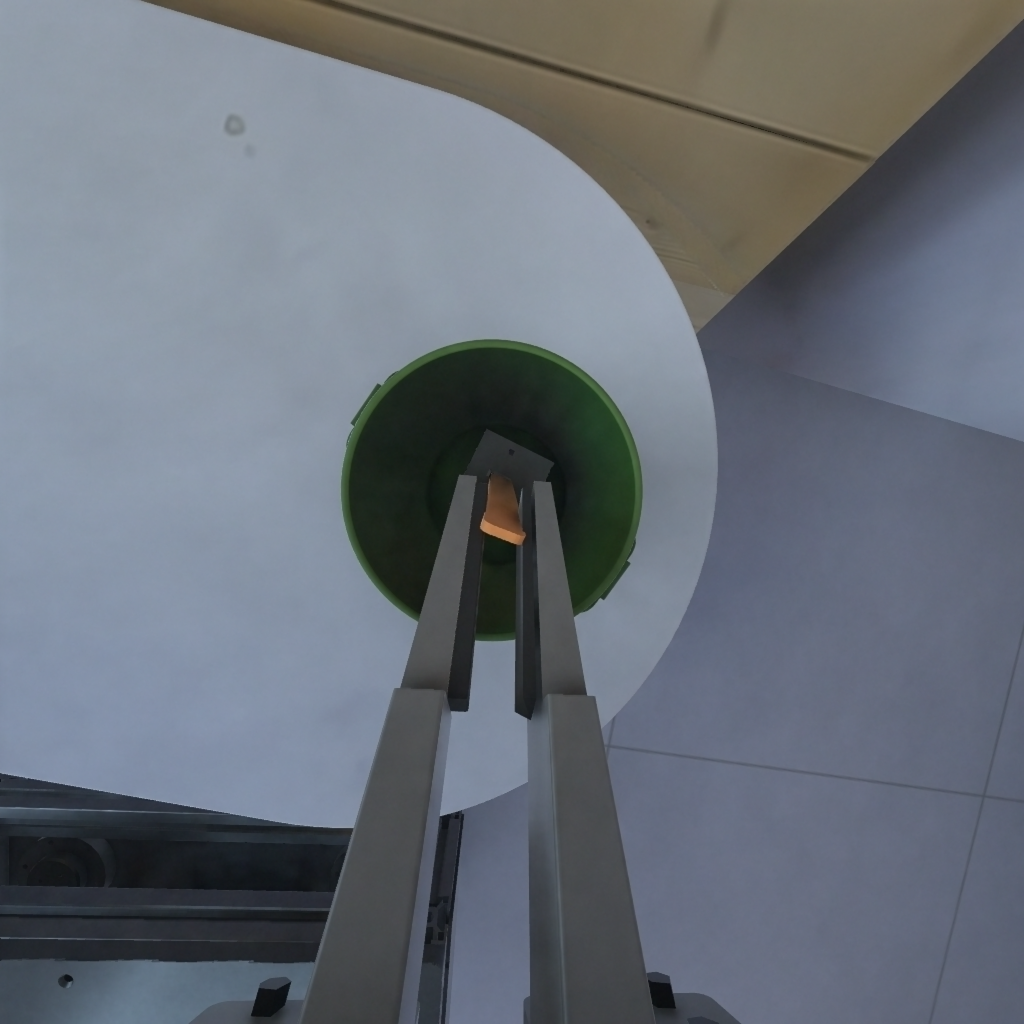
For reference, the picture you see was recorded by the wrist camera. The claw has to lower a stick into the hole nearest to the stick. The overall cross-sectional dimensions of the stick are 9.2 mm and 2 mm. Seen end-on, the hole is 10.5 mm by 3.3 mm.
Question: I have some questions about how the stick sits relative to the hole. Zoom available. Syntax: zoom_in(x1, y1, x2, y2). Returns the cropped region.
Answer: zoom_in(440, 420, 540, 520)
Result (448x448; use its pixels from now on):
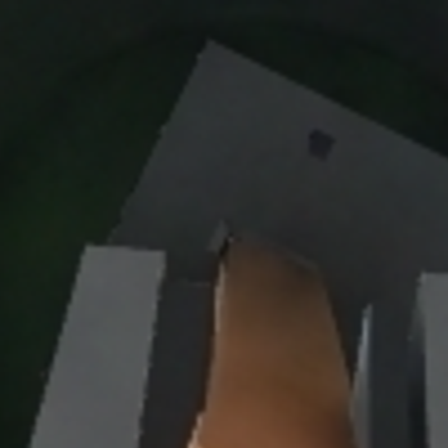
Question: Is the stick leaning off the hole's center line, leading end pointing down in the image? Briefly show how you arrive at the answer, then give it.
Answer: Leading end at [272, 264]
50 mm back along its center line: [278, 386]
If it were straight, that would be at [278, 217]
The difference has a component of 168.5 px down in the image
At about 16.74 px/mm, that's 168.5 / 16.74 = 10.1 mm
Its rear end leans asin(10.1 / 50) = 12° that way, so its leading end points up in the image
Answer: No
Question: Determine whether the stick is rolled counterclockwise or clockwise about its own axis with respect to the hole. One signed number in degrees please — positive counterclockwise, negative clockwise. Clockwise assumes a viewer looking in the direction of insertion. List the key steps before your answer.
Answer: Across its leading end, its midline runs from [228, 246] to [316, 282]
Matched to the hole, that would run from [229, 243] to [315, 285]
So it's rolled about 4° counterclockwise
Answer: 4
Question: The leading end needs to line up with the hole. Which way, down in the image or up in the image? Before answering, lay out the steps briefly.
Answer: Leading end at [272, 264], hole at [263, 257]
Gap along the axis ≈ 2.1 mm
Pushed straight in, it lands at [272, 265]
Its miss has a component of 8.7 px down in the image
Scale that way ≈ 10.47 px/mm
Offset = 8.7 / 10.47 = 0.8 mm
Answer: Up
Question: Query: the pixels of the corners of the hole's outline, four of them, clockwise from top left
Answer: [222, 217], [320, 266], [305, 297], [206, 248]
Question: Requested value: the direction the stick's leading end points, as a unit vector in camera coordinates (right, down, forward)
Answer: [-0.04, -0.25, 0.97]
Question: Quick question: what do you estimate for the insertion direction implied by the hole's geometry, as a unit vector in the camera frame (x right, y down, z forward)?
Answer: [-0.04, -0.05, 1.00]
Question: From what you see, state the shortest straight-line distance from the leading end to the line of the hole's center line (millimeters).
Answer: 1.2
